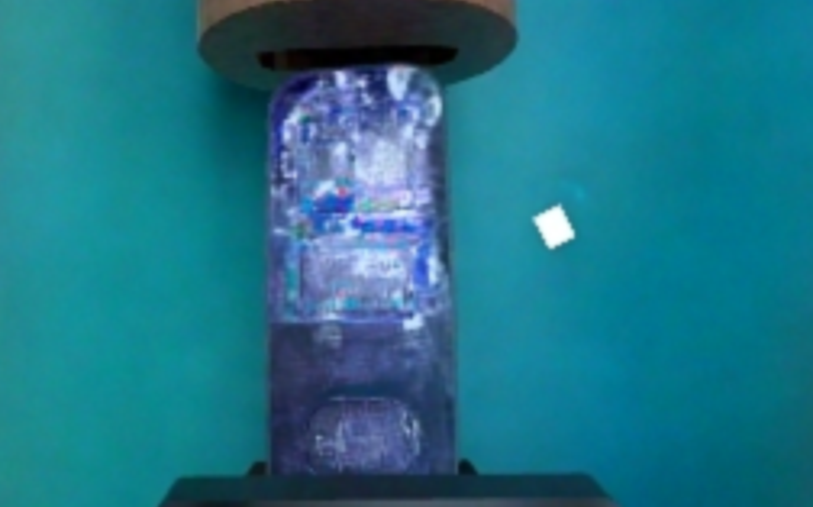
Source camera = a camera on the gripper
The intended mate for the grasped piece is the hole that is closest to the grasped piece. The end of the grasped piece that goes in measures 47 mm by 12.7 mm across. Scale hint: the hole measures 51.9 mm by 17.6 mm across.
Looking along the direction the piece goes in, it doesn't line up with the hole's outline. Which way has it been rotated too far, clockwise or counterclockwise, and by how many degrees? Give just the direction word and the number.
counterclockwise 8

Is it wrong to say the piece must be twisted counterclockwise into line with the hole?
Yes

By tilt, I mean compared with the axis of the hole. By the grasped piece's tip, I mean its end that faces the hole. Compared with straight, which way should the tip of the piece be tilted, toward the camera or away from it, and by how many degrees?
Toward the camera, 6°

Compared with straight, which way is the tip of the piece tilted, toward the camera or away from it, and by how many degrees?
Away from the camera, 6°

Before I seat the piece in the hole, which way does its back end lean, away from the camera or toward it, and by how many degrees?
Toward the camera, by 6 degrees.

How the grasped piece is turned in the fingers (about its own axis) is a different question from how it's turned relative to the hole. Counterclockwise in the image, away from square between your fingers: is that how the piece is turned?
Yes

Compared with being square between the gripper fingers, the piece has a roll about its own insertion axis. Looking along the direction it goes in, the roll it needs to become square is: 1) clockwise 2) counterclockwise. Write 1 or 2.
1

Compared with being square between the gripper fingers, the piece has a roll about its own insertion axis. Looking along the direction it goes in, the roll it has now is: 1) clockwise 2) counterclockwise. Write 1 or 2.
2
